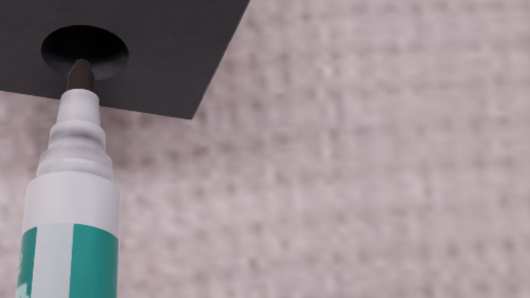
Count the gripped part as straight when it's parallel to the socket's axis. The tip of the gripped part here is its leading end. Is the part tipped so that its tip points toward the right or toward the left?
Its tip points toward the left.
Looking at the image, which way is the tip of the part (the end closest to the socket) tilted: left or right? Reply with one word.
left
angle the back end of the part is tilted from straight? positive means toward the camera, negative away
-2°
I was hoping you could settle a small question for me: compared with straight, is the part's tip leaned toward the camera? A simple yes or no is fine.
Yes
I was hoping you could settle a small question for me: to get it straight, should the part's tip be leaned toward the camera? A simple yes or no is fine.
No
